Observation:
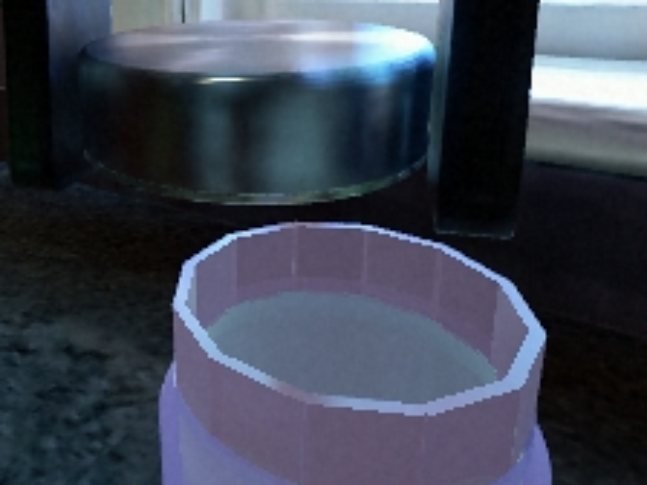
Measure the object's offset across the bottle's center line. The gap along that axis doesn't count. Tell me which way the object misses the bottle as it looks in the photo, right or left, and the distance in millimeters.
Left, 11.9 millimeters
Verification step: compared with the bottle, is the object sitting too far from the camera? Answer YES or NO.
YES
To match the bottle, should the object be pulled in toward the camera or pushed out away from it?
Pulled in
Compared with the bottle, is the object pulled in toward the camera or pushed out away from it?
Pushed out
